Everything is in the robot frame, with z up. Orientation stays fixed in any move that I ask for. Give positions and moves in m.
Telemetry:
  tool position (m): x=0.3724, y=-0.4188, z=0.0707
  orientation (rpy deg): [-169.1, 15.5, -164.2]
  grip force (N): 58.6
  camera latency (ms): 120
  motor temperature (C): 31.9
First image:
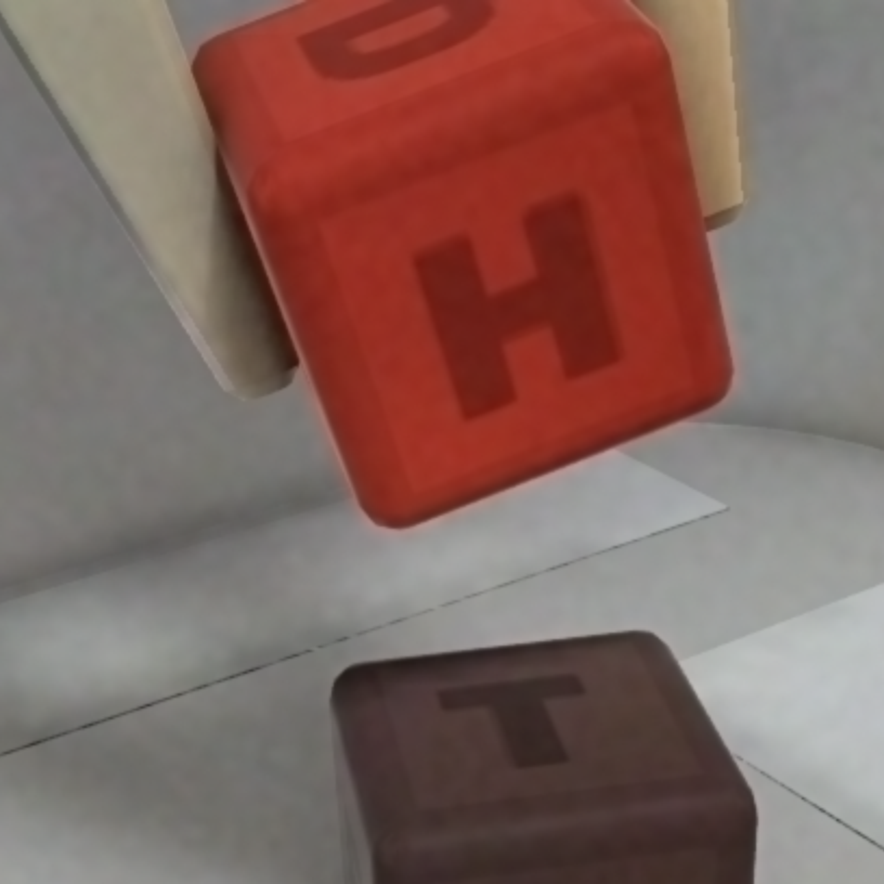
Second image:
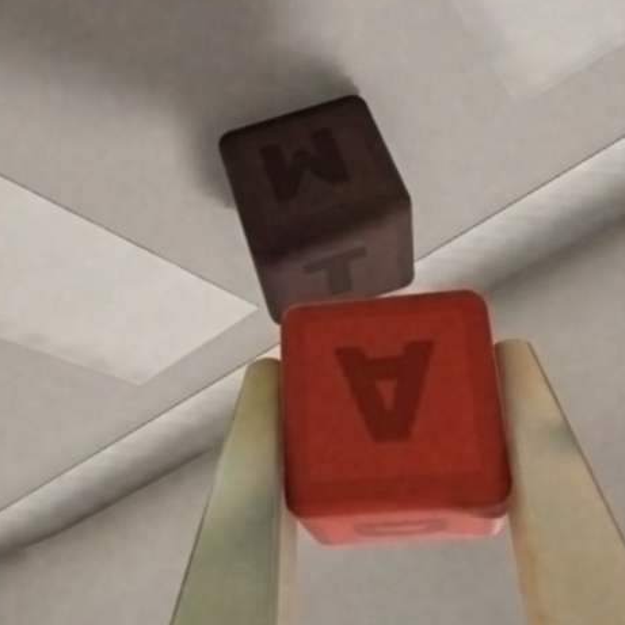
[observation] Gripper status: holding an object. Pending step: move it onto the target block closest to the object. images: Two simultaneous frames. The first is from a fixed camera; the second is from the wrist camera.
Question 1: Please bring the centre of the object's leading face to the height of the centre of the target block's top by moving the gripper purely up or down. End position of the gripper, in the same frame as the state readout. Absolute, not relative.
x=0.3724, y=-0.4188, z=0.0461
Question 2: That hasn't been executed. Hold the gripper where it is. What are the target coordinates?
x=0.3724, y=-0.4188, z=0.0707
